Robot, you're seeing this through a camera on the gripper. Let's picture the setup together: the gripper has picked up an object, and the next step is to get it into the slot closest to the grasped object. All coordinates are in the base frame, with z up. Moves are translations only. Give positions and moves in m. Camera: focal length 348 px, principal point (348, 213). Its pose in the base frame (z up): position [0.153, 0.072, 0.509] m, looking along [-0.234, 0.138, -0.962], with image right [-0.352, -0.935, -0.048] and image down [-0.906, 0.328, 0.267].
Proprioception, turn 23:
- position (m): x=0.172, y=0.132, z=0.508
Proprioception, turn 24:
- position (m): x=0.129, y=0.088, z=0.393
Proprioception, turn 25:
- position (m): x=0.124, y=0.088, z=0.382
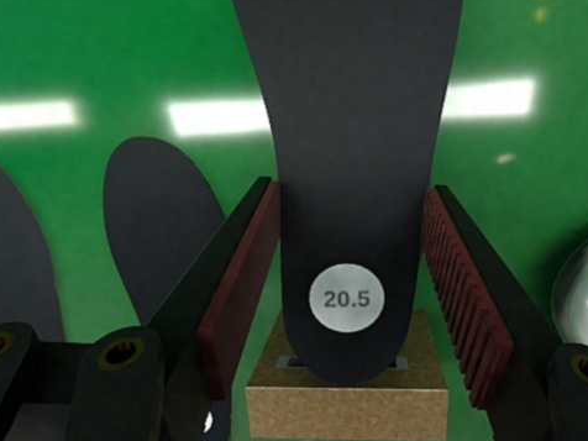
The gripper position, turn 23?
x=0.172, y=0.132, z=0.508

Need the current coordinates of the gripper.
x=0.124, y=0.088, z=0.382
